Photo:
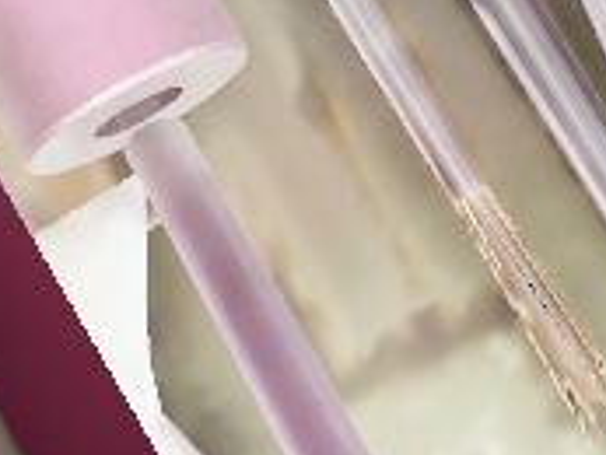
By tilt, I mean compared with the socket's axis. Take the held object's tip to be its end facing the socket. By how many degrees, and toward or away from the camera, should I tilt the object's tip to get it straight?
23 degrees, toward the camera.
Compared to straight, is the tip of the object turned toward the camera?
No
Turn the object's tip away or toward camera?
toward
